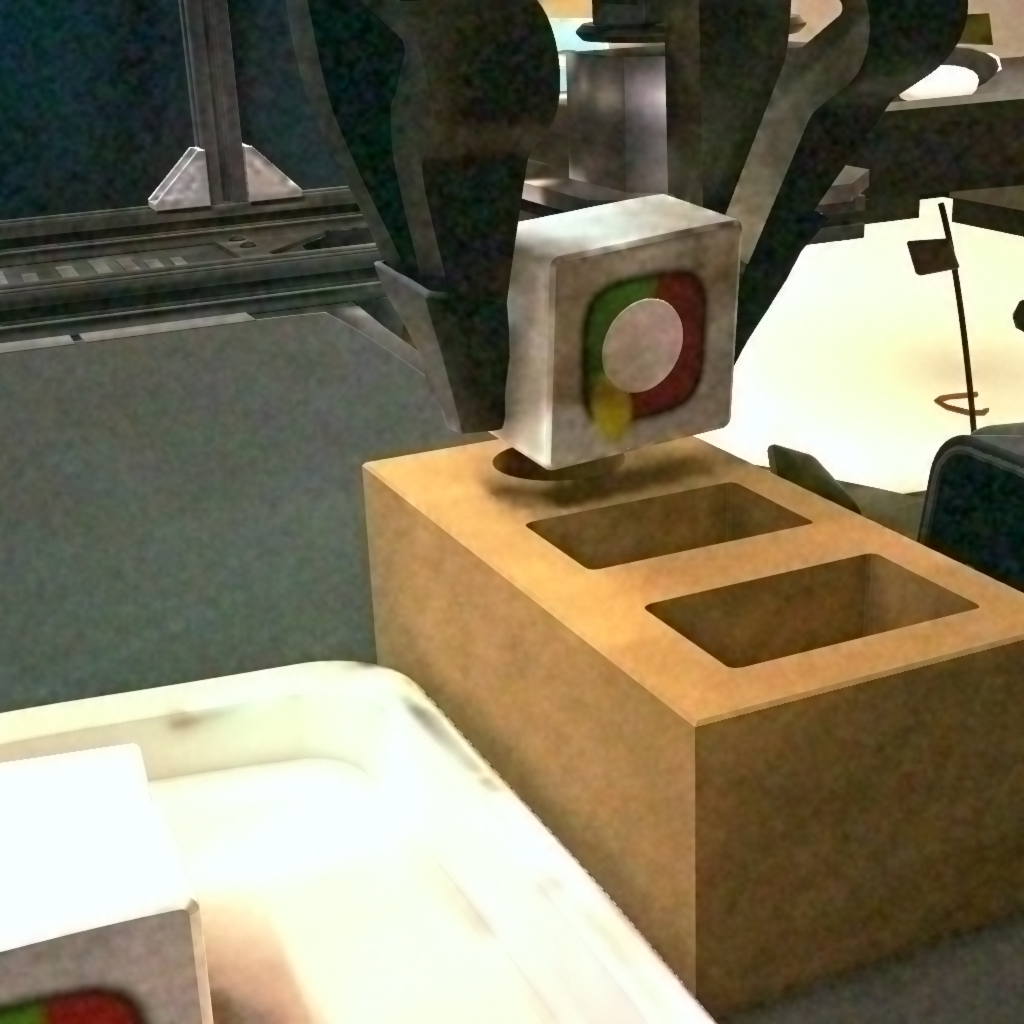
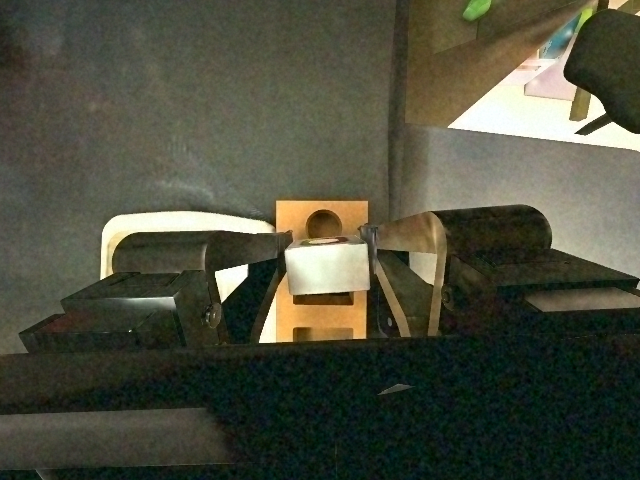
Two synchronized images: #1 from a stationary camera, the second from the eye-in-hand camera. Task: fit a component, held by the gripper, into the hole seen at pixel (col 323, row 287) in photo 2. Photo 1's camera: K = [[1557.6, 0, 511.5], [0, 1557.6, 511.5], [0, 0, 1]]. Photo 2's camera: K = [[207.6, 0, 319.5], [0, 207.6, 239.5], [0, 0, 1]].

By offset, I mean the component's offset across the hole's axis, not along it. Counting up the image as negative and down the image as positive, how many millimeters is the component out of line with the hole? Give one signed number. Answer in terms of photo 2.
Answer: -23 mm
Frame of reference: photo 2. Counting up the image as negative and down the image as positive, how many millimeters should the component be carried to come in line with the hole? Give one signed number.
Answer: +23 mm
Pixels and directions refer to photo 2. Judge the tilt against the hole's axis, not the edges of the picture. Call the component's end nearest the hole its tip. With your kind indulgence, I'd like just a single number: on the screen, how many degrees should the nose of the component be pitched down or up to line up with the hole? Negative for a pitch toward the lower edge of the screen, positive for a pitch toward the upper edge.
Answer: -6°
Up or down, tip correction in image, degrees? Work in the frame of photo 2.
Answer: Down 6°
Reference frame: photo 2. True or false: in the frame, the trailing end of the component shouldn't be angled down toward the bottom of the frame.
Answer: True
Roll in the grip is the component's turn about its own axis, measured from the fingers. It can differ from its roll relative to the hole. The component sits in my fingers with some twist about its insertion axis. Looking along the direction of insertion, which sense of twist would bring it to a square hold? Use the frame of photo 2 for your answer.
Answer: Clockwise
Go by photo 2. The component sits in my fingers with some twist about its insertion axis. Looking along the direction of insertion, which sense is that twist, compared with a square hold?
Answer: Counterclockwise
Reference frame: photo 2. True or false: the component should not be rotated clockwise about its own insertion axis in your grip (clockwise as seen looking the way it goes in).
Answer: False
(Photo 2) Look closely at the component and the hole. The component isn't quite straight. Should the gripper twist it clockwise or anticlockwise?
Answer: clockwise
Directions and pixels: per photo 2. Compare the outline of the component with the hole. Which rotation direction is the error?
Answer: Counterclockwise
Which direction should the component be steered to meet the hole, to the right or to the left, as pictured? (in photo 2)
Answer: It should be steered to the left.
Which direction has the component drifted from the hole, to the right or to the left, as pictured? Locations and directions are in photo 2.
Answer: It has drifted to the right.
